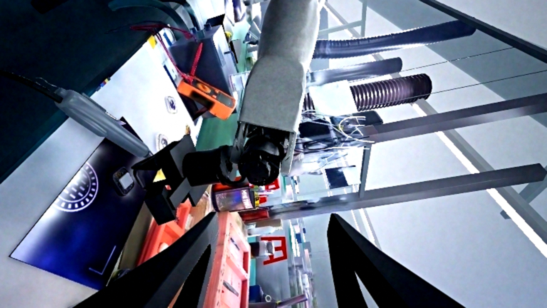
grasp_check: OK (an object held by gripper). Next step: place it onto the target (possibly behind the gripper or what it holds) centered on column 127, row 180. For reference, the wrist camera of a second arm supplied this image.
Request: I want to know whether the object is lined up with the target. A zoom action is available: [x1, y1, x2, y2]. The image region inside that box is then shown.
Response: [80, 120, 180, 220]
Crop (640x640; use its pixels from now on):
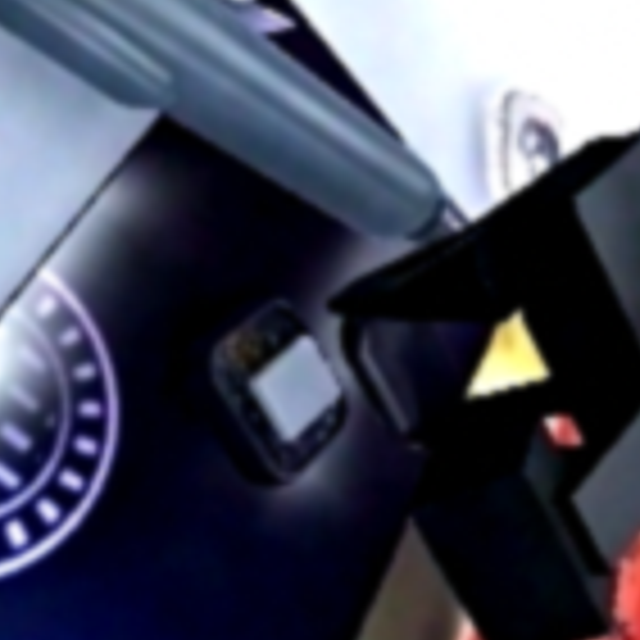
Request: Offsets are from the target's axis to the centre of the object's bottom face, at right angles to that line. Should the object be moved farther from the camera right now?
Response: No
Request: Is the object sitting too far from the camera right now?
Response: Yes
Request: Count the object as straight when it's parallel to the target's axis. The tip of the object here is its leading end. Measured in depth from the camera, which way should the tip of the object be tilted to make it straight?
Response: Away from the camera
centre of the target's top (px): [302, 386]
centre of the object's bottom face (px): [398, 363]
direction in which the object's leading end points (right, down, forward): [-0.97, 0.22, 0.04]
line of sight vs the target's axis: 50 deg
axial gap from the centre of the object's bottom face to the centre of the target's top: 27 mm
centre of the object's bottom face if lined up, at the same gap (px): [391, 370]
